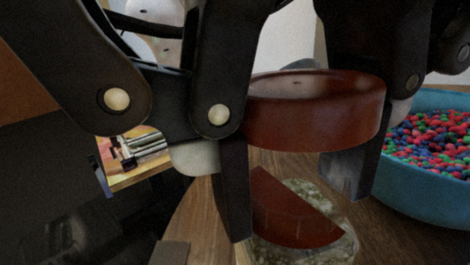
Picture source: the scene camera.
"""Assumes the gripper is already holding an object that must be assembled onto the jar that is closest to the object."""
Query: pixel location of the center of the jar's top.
(292, 175)
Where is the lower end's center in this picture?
(295, 119)
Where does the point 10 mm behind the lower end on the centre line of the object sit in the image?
(297, 87)
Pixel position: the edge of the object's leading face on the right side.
(377, 120)
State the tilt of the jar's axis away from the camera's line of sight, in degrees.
51
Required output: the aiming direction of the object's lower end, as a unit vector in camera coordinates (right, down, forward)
[0.08, 0.92, 0.39]
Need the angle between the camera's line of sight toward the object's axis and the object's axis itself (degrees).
70
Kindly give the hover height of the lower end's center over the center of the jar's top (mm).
22.4
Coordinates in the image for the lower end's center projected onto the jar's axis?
(297, 119)
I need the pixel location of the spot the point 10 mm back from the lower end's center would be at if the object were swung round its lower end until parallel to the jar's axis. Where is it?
(298, 88)
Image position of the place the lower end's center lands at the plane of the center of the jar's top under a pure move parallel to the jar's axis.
(291, 174)
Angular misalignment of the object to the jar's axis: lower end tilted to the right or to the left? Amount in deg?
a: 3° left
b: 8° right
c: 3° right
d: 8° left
c
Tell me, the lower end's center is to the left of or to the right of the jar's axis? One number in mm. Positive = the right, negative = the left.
-0.5
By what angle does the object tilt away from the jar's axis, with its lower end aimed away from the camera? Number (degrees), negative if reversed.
-6
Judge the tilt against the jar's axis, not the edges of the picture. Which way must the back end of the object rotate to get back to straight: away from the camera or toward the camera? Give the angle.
Toward the camera, 6°
